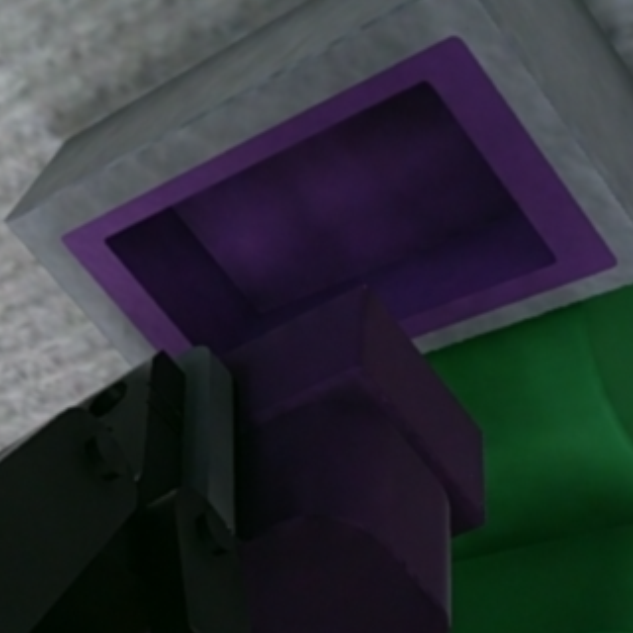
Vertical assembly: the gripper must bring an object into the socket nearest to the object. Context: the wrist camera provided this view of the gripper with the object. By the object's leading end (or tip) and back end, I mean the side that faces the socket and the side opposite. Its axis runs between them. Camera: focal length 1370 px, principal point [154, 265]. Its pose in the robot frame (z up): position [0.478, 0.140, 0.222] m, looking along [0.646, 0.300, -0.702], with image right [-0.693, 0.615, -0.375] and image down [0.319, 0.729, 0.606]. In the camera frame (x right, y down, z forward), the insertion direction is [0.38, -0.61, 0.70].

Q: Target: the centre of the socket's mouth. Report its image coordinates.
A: [313, 250]

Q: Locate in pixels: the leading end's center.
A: [244, 446]

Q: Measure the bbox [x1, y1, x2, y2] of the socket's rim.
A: [101, 78, 560, 384]

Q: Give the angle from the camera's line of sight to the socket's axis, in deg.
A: 42

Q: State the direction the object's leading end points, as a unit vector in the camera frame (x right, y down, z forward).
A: [0.17, -0.55, 0.82]

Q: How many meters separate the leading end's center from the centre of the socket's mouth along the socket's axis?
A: 0.029 m

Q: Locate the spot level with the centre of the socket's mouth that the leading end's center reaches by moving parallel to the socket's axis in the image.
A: [302, 323]

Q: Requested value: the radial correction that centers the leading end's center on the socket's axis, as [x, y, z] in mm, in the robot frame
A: [-10.9, -11.4, 0.0]

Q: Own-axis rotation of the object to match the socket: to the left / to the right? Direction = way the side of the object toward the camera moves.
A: Left

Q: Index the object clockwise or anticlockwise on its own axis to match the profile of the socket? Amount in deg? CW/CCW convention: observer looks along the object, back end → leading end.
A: 2° anticlockwise

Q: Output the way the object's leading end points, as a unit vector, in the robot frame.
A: [0.23, -0.05, -0.97]

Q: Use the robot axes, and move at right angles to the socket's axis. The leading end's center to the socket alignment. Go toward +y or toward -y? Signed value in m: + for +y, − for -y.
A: -0.011

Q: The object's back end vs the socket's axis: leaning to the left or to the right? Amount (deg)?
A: 10° right

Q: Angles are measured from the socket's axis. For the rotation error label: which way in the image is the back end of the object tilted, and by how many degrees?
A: Right, 10°

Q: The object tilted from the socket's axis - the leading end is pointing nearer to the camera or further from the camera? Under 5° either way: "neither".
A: Further

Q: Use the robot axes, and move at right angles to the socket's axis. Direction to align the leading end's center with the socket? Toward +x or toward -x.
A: -x

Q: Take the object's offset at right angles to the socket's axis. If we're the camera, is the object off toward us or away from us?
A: away from us

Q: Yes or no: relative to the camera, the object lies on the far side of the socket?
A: Yes

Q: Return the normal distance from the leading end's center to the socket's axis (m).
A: 0.016
